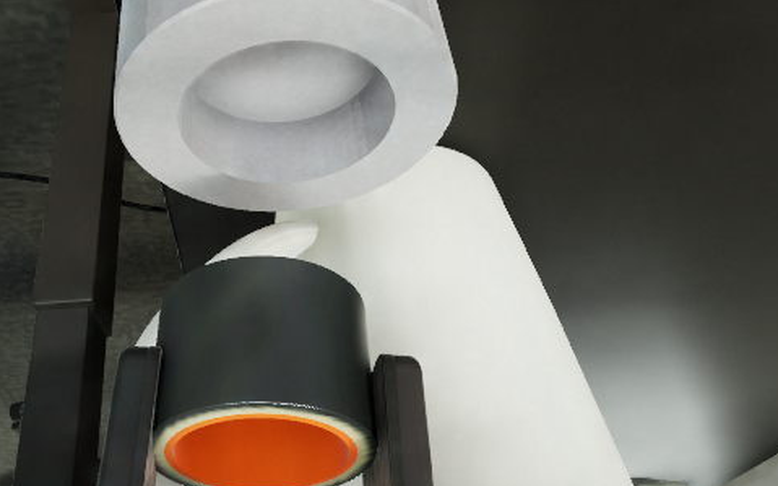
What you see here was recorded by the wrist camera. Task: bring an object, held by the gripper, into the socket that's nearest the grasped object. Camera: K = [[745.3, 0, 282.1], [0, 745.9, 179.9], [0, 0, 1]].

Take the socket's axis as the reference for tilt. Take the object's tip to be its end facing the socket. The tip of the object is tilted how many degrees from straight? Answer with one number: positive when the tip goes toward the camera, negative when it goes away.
-7°
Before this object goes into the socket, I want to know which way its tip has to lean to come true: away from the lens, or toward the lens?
Toward the lens
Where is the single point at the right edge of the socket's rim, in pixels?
(395, 112)
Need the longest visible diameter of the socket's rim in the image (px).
219
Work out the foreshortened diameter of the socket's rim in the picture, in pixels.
141
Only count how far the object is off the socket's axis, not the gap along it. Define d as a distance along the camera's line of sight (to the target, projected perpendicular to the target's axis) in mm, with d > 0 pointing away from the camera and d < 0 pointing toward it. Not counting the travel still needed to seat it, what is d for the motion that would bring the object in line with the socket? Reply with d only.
-23
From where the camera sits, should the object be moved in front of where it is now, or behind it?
in front
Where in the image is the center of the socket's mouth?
(287, 120)
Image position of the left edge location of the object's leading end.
(161, 318)
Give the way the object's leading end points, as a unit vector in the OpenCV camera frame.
[-0.01, -0.74, 0.67]
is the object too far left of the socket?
yes
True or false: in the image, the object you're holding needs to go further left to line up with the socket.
False
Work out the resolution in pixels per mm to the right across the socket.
5.9
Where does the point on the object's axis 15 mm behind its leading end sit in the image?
(262, 394)
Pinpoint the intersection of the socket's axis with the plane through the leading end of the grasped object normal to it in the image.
(298, 246)
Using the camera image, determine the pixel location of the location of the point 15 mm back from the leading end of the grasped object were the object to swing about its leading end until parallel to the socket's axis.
(267, 399)
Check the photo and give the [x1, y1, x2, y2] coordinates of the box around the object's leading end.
[160, 254, 365, 365]
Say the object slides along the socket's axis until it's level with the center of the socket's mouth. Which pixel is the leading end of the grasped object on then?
(256, 198)
